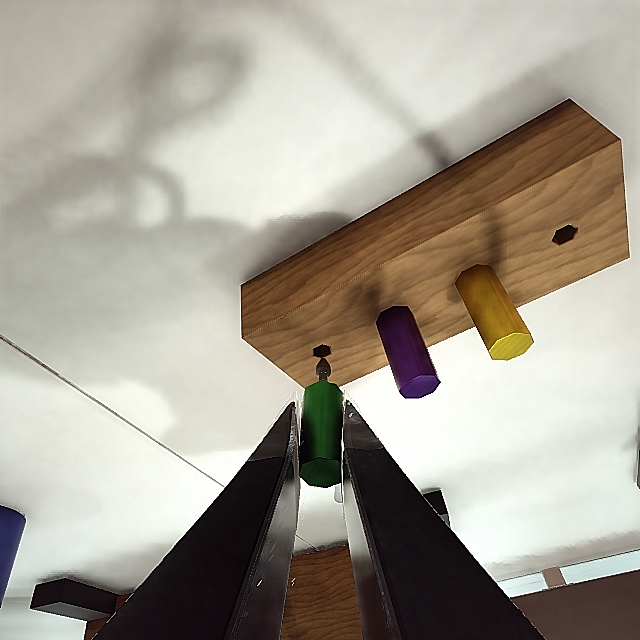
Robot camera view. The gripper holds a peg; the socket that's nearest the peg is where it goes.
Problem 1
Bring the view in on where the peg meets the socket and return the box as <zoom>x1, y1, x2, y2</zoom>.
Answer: <zoom>240, 300, 420, 480</zoom>
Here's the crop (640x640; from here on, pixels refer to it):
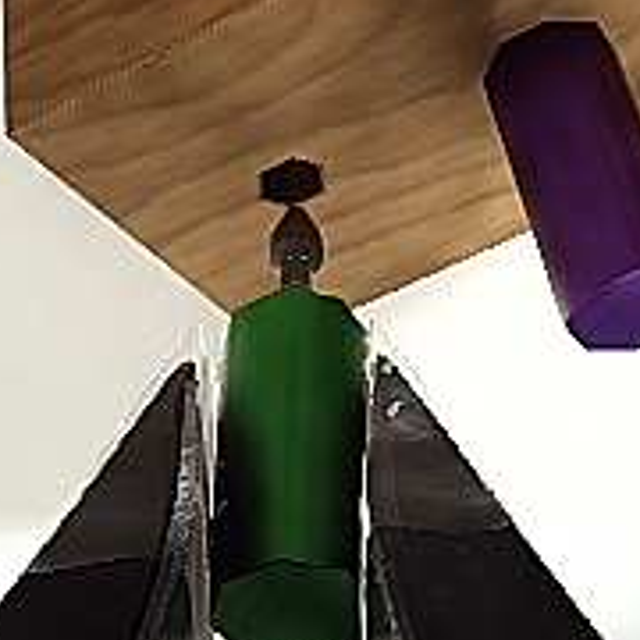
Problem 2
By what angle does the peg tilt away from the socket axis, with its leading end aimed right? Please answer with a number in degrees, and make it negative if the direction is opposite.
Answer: +6
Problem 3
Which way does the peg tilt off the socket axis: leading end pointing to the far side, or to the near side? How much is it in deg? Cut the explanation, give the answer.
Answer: 14 degrees to the far side
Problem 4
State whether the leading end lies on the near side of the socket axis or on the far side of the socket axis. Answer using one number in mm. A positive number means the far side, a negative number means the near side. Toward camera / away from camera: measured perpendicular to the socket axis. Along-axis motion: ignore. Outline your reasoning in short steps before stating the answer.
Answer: Leading end at (296, 211), socket at (292, 184)
Gap along the axis ≈ 6.1 mm
Pushed straight in, it lands at (287, 158)
Its miss has a component of 27.1 px to the near side
Scale that way ≈ 6.89 px/mm
Offset = 27.1 / 6.89 = 3.9 mm
Answer: -3.9
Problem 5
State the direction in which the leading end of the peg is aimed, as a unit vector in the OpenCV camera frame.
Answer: [0.01, -0.56, 0.83]
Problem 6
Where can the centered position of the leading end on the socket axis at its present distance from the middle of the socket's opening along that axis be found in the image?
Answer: (301, 238)
